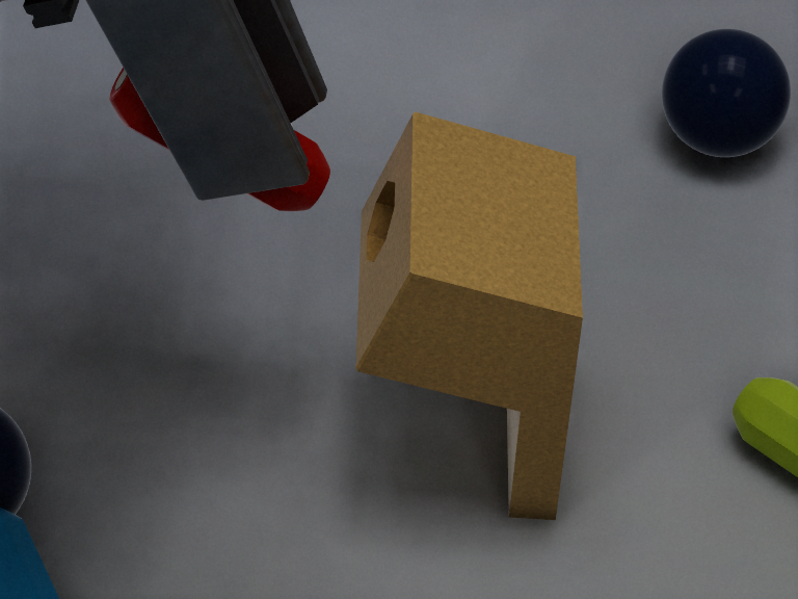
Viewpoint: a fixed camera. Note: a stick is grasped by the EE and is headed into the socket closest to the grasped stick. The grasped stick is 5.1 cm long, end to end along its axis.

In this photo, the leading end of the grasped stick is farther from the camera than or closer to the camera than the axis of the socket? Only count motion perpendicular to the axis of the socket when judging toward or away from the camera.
farther
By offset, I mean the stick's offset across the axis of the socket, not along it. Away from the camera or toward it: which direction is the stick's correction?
Toward the camera.
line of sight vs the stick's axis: 74°
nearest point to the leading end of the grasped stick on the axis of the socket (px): (317, 204)
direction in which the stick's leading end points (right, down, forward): [0.82, 0.46, 0.33]
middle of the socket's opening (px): (380, 221)
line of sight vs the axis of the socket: 76°
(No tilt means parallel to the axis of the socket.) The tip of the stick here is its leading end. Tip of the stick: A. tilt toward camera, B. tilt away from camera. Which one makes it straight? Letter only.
A
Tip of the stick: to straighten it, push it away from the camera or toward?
Toward
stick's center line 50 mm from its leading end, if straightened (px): (99, 130)
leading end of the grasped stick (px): (317, 188)
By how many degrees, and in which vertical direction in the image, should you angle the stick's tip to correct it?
14° up
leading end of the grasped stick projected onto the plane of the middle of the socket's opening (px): (380, 205)
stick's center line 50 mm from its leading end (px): (123, 78)
